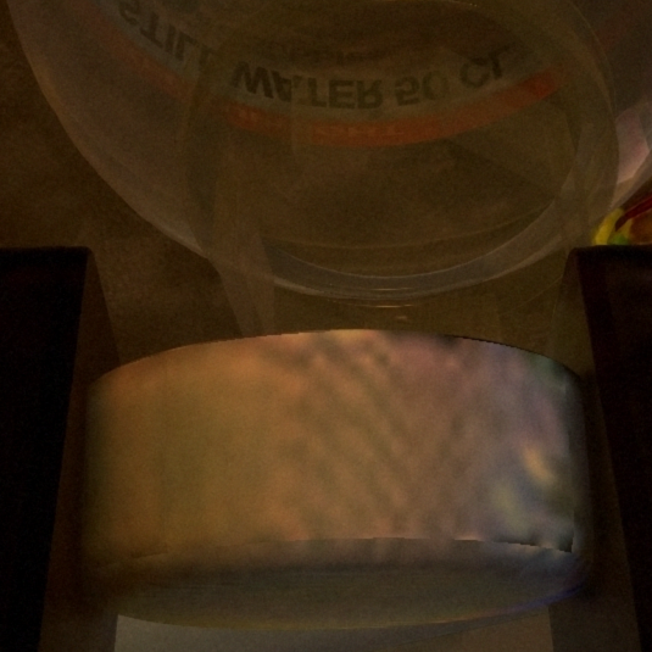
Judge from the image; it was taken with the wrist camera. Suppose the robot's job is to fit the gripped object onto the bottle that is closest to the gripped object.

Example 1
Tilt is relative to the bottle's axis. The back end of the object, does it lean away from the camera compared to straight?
Yes
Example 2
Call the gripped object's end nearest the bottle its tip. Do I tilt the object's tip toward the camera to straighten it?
No.
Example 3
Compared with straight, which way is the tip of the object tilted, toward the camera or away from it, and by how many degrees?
Toward the camera, 26°
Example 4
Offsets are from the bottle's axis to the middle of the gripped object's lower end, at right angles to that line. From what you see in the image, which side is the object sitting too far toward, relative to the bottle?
The left
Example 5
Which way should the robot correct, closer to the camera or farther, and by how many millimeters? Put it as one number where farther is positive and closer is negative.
-3.2 mm
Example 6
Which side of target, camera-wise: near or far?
Far.
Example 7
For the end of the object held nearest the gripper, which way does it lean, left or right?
left
